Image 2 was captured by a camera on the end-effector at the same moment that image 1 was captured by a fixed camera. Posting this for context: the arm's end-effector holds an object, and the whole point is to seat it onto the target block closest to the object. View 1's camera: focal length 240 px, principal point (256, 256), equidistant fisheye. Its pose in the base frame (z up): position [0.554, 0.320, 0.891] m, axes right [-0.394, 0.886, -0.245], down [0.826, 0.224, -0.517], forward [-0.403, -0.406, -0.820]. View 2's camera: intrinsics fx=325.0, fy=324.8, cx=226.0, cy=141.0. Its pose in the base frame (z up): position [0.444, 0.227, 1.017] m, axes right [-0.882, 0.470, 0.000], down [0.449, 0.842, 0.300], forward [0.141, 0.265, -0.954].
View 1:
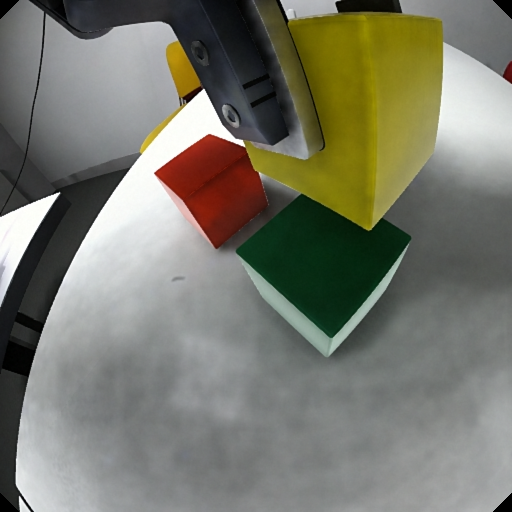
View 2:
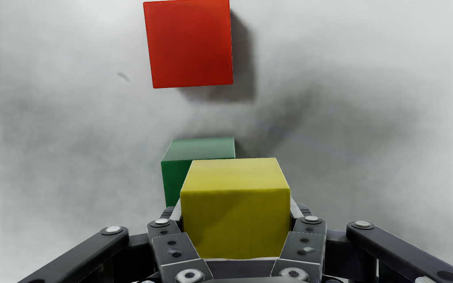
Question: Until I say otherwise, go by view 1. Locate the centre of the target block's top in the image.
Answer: (324, 242)
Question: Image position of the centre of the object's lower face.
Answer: (347, 157)
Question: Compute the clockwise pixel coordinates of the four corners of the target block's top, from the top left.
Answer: (233, 250), (316, 179), (413, 236), (331, 339)
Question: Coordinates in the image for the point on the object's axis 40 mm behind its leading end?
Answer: (332, 44)
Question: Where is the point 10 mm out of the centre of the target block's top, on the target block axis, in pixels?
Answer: (324, 225)
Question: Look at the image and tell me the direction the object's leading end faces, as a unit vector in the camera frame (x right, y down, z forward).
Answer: [0.29, 0.55, 0.78]
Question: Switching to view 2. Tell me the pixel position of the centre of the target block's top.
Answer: (200, 193)
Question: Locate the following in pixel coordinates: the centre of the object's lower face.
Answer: (235, 197)
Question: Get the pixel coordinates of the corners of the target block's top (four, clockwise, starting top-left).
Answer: (159, 161), (235, 157), (239, 224), (168, 227)
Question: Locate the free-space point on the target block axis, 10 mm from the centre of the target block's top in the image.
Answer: (199, 200)
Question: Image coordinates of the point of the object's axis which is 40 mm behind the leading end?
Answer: (236, 230)
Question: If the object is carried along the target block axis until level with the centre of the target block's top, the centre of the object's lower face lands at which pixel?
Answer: (234, 182)
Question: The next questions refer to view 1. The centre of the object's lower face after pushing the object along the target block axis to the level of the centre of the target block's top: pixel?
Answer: (346, 198)
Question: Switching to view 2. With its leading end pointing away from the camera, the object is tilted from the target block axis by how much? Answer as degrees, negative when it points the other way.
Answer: +4
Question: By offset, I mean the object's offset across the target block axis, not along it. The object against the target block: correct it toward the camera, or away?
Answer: away
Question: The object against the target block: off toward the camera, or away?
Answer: toward the camera
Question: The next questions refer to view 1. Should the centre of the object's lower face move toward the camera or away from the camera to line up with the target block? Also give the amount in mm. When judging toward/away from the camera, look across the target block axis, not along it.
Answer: toward, 23 mm
